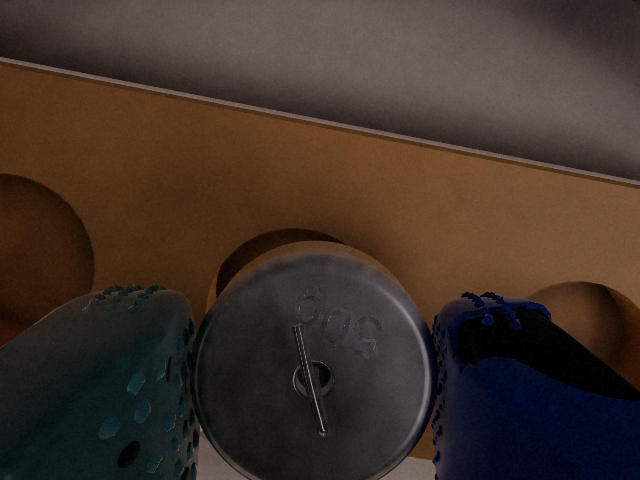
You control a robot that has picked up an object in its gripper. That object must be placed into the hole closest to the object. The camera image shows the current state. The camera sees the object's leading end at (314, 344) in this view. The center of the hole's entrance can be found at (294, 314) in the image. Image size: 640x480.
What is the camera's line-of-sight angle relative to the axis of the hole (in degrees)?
16
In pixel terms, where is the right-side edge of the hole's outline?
(381, 315)
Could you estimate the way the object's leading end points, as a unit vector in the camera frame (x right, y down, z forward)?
[0.00, -0.10, 1.00]
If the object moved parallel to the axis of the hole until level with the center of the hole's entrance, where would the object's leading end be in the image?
(312, 295)
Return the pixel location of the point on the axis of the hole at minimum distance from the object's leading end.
(291, 367)
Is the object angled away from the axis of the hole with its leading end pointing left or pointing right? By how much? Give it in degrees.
1° right
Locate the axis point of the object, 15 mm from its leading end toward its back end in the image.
(313, 380)
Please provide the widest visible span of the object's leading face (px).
210
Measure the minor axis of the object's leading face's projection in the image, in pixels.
205
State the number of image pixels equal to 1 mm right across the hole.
6.8
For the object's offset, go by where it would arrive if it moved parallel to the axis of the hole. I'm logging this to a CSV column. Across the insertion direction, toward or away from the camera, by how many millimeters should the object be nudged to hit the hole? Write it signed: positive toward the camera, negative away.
-3
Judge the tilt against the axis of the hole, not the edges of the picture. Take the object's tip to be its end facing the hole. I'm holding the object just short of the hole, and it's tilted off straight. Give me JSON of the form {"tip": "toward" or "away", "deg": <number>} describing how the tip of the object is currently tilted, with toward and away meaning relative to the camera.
{"tip": "away", "deg": 5}
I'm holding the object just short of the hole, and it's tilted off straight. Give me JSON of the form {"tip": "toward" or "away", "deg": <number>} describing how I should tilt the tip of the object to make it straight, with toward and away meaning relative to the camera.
{"tip": "toward", "deg": 5}
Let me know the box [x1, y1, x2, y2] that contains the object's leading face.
[210, 240, 418, 445]
